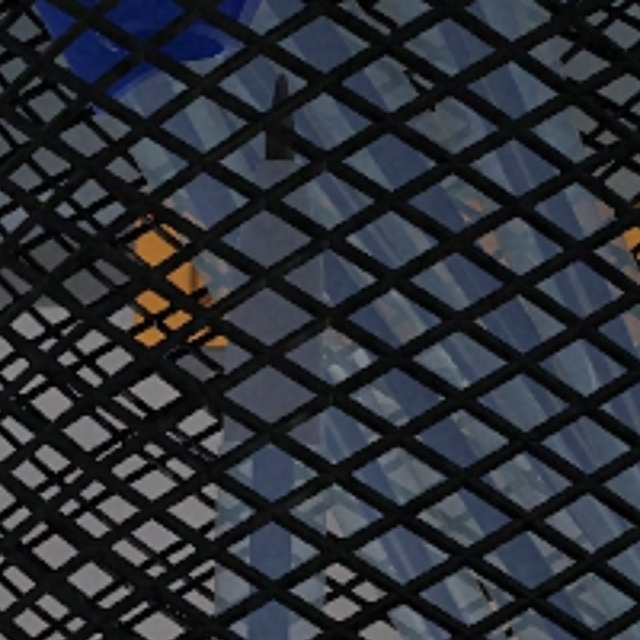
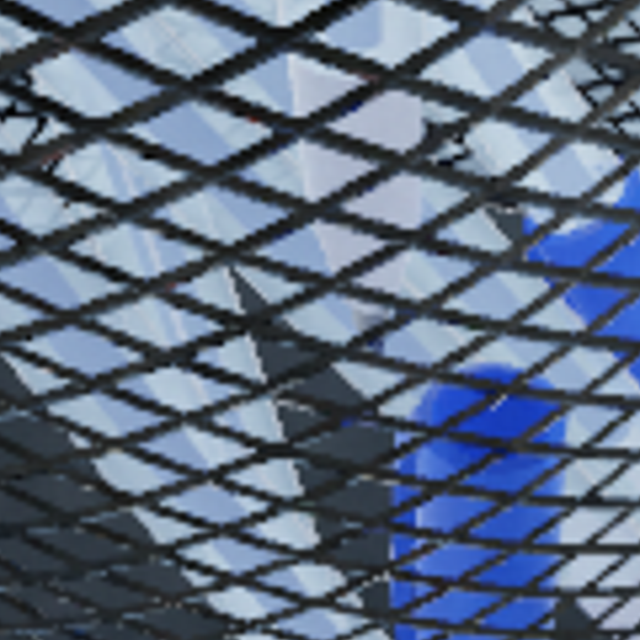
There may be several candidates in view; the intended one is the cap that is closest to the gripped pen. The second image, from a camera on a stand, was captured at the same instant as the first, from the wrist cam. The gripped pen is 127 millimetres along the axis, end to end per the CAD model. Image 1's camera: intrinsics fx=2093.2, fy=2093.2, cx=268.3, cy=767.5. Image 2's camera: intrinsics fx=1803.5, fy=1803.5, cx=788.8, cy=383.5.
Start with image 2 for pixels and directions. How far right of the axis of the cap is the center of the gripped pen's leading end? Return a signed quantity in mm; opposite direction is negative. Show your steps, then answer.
Leading end at (374, 363), cap at (493, 414)
Gap along the axis ≈ 1.2 mm
Pushed straight in, it lands at (375, 376)
Its miss has a component of 117.6 px left
Scale that way ≈ 16.3 px/mm
Offset = 117.6 / 16.3 = 7.2 mm
So: -7.2
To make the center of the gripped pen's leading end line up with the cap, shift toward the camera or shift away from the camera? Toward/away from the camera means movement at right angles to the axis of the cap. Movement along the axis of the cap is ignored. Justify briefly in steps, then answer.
Image 2: leading end at (374, 363), cap at (493, 414)
Image 1: leading end at (282, 75), cap at (167, 44)
Let g be the gap along the axis, d the offset away from image 2's camera, and s the offset to the right in image 2
s ≈ -7.2 mm
In image 2 it looks 3.0 mm out along the axis: 0.67 g + 0.75 d + 0.04 s = 3.0
In image 1 it looks 1.6 mm out along the axis: 0.96 g + 0.26 d + 0.06 s = 1.6
Solving: g = 1.2 mm, d = 3.3 mm
So: Toward
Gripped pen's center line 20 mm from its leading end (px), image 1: (274, 374)
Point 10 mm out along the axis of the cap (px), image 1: (162, 196)
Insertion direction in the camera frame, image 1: [0.04, -1.00, -0.06]
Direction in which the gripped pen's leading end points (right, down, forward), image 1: [0.03, -1.00, -0.06]
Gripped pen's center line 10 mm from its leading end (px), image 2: (367, 245)
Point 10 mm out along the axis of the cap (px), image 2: (496, 300)
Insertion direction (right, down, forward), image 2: [-0.14, 0.68, 0.72]
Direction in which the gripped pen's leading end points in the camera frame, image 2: [-0.13, 0.68, 0.72]
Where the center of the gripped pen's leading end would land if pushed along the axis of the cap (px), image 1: (282, 56)
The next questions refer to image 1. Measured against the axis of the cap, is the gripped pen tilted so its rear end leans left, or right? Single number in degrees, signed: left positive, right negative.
-1
